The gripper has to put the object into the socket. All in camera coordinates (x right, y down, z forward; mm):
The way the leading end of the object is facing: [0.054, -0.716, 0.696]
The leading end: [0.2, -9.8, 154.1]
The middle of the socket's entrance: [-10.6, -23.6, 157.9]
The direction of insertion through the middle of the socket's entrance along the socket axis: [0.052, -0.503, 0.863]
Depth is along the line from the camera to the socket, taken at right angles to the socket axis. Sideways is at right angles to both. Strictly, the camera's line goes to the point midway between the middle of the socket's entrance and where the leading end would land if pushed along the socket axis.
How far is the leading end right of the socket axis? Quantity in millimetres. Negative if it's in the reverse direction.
+13.0

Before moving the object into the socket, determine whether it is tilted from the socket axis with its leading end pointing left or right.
Left

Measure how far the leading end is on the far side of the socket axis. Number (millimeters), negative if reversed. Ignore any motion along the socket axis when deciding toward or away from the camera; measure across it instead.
+7.6

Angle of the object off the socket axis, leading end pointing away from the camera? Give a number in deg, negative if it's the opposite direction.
-15
